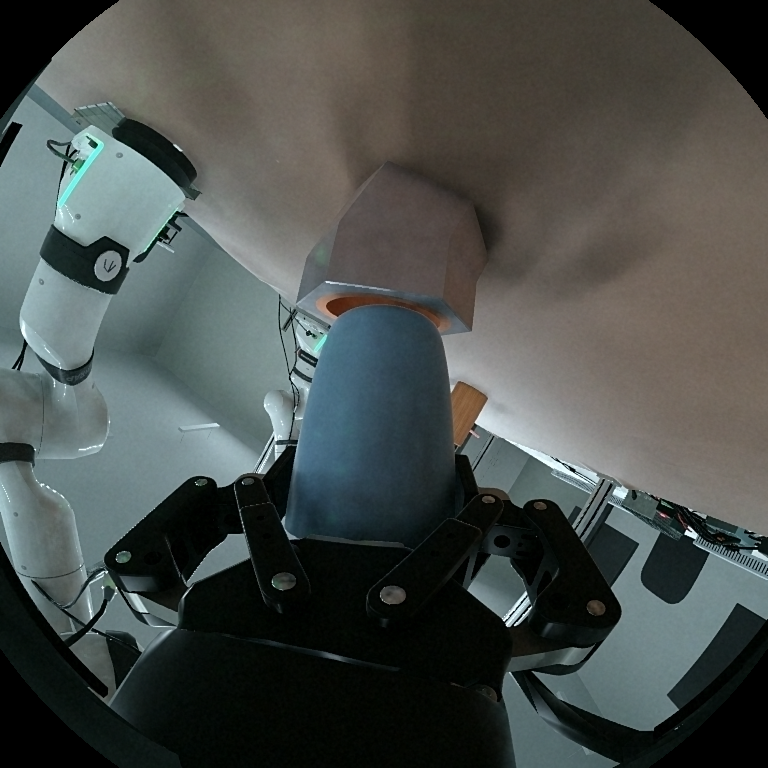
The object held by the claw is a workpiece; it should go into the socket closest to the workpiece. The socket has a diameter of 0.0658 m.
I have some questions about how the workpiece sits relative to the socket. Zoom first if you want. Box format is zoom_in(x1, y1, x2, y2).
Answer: zoom_in(240, 260, 590, 610)
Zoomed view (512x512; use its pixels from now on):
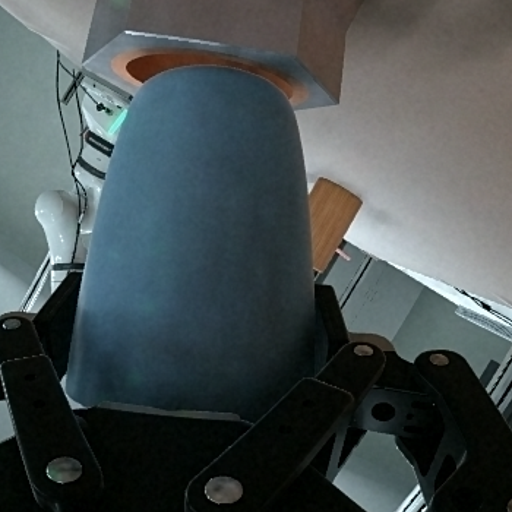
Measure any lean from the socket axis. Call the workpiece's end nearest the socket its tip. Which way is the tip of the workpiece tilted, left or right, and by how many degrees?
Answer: Left, 4 degrees
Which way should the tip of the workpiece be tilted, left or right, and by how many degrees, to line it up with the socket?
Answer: Right, 4 degrees
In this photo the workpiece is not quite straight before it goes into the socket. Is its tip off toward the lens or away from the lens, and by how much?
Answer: Away from the lens, 13°
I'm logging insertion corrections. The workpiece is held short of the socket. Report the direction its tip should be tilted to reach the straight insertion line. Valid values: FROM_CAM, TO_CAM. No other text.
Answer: TO_CAM
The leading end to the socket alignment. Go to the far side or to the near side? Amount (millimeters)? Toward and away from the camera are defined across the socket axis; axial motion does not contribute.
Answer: 12.3 mm to the far side
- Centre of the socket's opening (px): (209, 83)
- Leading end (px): (214, 95)
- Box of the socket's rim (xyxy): [126, 53, 293, 105]
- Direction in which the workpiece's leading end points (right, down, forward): [0.08, -0.96, 0.27]
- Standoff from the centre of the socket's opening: 7.4 mm
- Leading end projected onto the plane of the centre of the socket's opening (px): (217, 75)
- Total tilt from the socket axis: 13 deg
